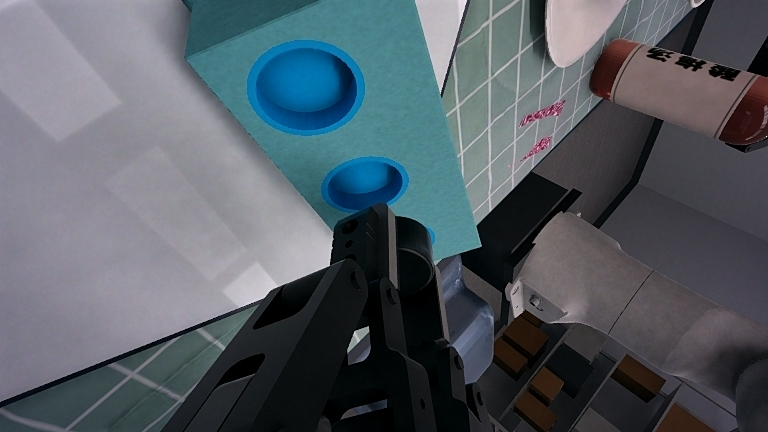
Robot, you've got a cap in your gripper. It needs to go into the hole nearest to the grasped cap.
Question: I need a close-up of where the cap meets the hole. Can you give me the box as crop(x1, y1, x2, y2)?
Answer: crop(240, 90, 440, 290)
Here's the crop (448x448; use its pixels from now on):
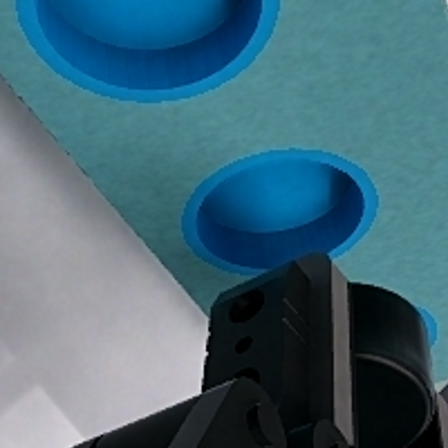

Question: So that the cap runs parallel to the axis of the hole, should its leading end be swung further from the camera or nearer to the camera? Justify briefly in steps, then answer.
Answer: If it were straight, the cap would be seen about 59° from end-on
It's seen about 48° from end-on
Its rear end leans 59 - 48 = 11° nearer to the camera, so its leading end points further from the camera
=> Nearer

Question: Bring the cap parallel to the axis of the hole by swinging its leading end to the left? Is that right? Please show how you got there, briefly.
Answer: Leading end at (343, 342)
10 mm back along its center line: (345, 385)
If it were straight, that would be at (353, 390)
The difference has a component of 7.2 px to the left
At about 5.76 px/mm, that's 7.2 / 5.76 = 1.2 mm
Its rear end leans asin(1.2 / 10) = 7° that way, so its leading end points to the right
=> Yes
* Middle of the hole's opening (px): (281, 217)
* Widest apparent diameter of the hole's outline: 170 px
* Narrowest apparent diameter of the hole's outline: 106 px
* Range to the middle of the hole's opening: 19.0 cm
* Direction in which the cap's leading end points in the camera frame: [-0.02, -0.69, 0.72]
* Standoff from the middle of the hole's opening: 30.8 mm
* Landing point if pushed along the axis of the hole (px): (315, 211)
